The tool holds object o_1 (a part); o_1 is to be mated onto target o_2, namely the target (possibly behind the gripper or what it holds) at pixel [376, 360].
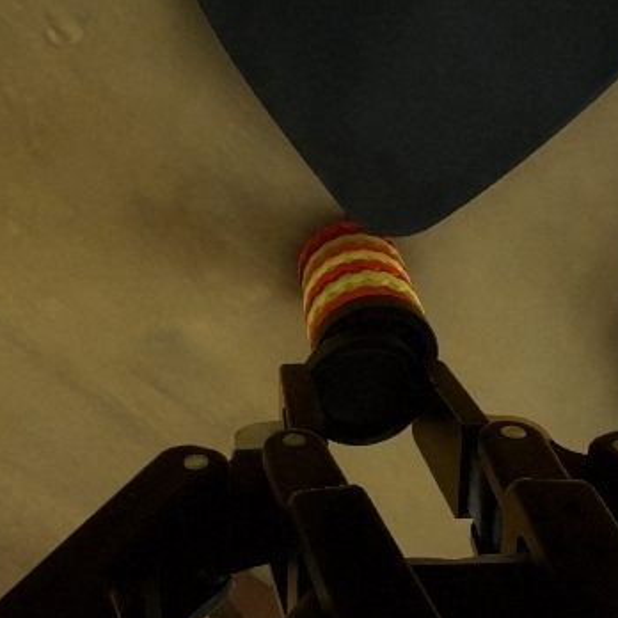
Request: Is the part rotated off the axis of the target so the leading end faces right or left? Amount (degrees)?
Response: 2 degrees left
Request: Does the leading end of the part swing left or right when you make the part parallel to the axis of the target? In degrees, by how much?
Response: 2 degrees right
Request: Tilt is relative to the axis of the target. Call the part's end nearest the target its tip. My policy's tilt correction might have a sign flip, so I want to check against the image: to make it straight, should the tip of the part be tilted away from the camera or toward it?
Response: The tip should be tilted toward the camera.
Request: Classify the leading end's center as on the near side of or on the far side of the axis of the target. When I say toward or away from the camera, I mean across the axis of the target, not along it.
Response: Far side
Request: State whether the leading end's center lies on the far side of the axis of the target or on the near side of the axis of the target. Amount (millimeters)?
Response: 3.3 mm to the far side
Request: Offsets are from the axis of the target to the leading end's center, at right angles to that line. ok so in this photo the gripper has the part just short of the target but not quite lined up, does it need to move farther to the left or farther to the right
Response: farther to the right
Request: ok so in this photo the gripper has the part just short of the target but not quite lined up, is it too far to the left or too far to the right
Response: too far to the left
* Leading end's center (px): (359, 381)
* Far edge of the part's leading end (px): (373, 428)
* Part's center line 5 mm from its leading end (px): (363, 392)
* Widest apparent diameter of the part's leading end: 121 px
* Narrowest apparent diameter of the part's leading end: 101 px
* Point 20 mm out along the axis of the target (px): (392, 410)
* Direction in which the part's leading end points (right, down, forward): [-0.06, -0.42, 0.90]
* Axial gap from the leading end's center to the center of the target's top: 2.2 mm
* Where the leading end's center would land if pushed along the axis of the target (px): (358, 376)
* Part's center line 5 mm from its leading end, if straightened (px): (362, 393)
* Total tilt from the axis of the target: 4 degrees
